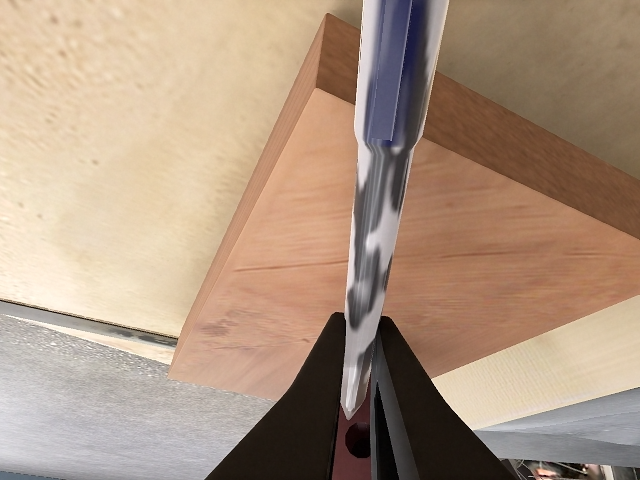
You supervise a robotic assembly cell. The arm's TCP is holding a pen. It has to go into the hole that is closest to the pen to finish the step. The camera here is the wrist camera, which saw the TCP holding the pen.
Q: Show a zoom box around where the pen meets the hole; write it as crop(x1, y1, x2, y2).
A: crop(290, 350, 420, 480)
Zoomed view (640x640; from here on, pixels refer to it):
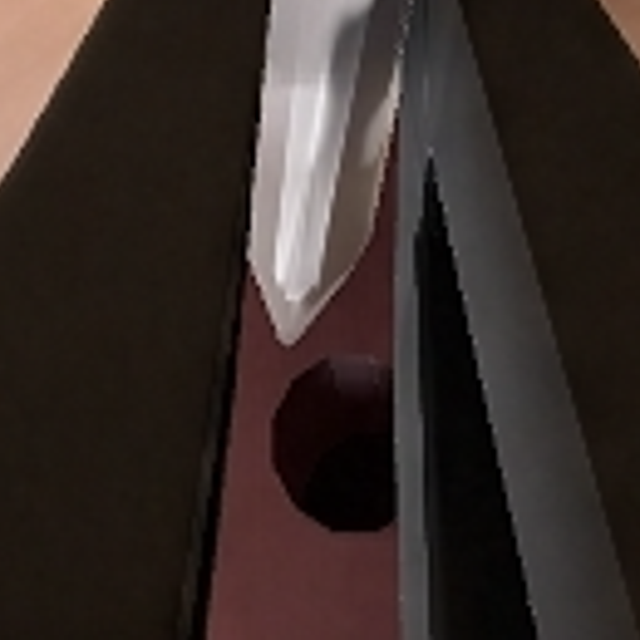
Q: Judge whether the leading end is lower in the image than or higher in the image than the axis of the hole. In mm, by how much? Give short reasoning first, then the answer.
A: Leading end at (287, 338), hole at (352, 442)
Gap along the axis ≈ 4.7 mm
Pushed straight in, it lands at (294, 356)
Its miss has a component of 87.9 px up in the image
Scale that way ≈ 16.67 px/mm
Offset = 87.9 / 16.67 = 5.3 mm
So: Higher, 5.3 mm
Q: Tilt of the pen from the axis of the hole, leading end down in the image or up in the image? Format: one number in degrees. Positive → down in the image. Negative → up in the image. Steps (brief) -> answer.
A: Leading end at (287, 338)
30 mm back along its center line: (321, 91)
If it were straight, that would be at (238, 195)
The difference has a component of 105.0 px up in the image
At about 18.96 px/mm, that's 105.0 / 18.96 = 5.5 mm
Its tail end leans asin(5.5 / 30) = 11° that way, so its leading end points down in the image
So: +11
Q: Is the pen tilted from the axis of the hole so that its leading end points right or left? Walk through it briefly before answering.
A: Leading end at (287, 338)
30 mm back along its center line: (321, 91)
If it were straight, that would be at (238, 195)
The difference has a component of 86.4 px right
At about 18.77 px/mm, that's 86.4 / 18.77 = 4.6 mm
Its tail end leans asin(4.6 / 30) = 9° that way, so its leading end points left
So: Left
